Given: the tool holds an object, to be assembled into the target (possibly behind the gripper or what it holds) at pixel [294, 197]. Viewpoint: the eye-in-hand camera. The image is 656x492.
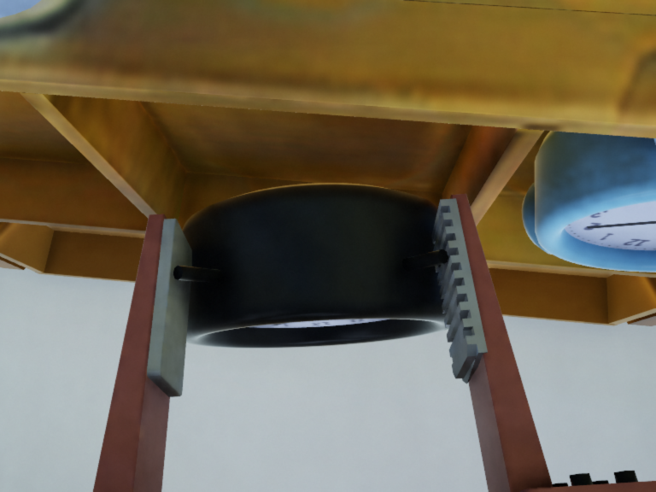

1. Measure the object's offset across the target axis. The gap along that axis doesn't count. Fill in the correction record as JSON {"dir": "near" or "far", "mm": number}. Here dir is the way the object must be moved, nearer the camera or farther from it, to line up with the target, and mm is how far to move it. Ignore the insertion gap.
{"dir": "far", "mm": 10}
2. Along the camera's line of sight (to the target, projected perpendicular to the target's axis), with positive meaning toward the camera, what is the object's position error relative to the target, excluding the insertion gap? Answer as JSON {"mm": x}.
{"mm": 10}
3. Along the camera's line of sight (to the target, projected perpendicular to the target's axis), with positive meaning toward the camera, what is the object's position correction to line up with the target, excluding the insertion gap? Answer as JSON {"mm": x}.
{"mm": -10}
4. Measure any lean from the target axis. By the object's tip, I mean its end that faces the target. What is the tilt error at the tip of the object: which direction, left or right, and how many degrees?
Left, 9°
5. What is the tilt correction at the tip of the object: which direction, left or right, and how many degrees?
Right, 9°
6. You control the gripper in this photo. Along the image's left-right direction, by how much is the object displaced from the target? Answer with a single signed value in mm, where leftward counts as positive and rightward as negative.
-7 mm
